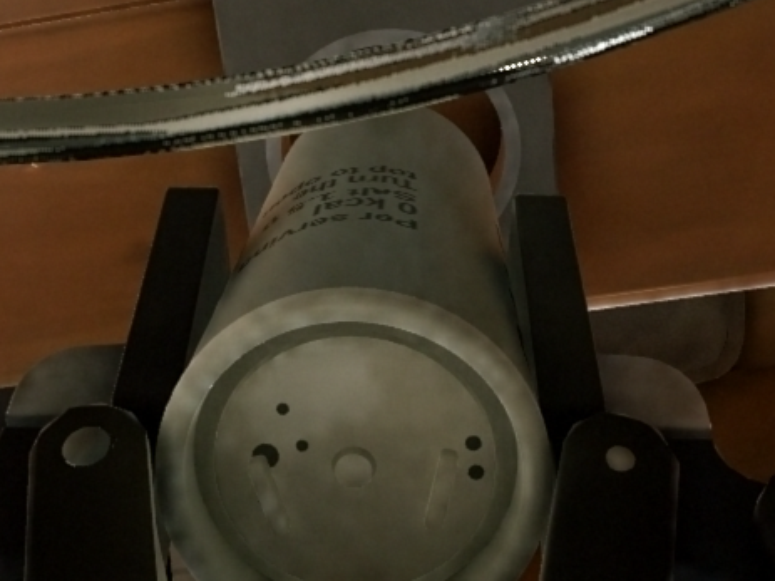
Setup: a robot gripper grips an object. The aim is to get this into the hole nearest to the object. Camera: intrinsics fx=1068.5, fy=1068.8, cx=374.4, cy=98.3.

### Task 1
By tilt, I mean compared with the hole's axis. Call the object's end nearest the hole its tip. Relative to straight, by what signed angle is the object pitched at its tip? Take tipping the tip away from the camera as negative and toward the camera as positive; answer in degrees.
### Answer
-6°

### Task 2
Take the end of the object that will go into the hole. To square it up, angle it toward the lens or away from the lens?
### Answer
Toward the lens

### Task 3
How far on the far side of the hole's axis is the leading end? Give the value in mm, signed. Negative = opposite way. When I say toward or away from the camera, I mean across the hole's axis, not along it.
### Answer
5

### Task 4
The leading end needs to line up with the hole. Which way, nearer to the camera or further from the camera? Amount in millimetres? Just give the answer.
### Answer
Nearer, 5 mm
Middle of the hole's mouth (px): (392, 152)
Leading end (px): (383, 201)
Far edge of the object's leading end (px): (372, 301)
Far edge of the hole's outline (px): (380, 253)
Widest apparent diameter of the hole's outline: 224 px
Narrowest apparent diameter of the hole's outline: 208 px
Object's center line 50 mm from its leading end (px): (373, 307)
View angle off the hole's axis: 21°
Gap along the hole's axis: 14 mm
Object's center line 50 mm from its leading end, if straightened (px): (367, 336)
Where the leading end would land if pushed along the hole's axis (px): (386, 175)
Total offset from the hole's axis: 5 mm
